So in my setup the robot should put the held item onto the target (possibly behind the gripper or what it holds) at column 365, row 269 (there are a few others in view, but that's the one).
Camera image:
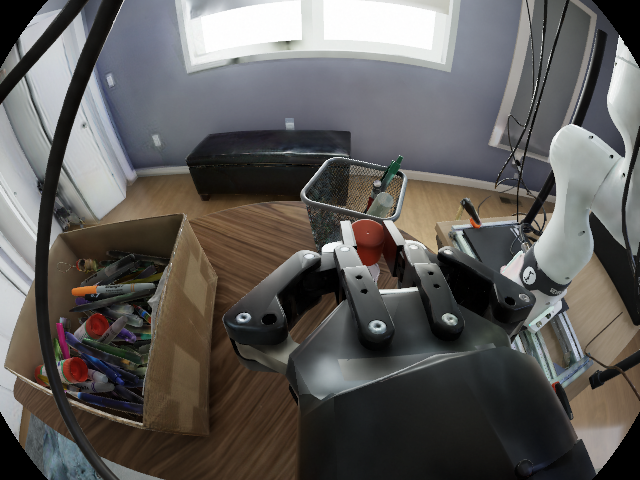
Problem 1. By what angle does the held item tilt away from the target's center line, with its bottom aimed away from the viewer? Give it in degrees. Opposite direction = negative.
3
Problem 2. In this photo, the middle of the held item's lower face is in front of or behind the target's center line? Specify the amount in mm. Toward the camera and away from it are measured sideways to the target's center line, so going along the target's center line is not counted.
0 mm
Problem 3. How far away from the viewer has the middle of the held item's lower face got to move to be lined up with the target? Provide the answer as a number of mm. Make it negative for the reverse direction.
0
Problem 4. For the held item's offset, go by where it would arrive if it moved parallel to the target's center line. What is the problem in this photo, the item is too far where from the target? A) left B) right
A
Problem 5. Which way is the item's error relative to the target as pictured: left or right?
Left
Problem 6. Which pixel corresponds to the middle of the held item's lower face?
[363, 251]
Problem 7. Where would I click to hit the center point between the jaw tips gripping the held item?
[365, 233]
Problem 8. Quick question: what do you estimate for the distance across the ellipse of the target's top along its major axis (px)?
29
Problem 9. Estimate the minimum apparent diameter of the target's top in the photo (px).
23
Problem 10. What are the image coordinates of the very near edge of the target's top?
[362, 281]
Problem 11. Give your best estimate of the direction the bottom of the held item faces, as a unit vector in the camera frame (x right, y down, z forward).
[0.01, 0.64, 0.77]
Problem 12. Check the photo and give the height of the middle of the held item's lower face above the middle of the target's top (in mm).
20
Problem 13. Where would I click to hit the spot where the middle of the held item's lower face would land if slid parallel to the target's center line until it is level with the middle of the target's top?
[360, 268]
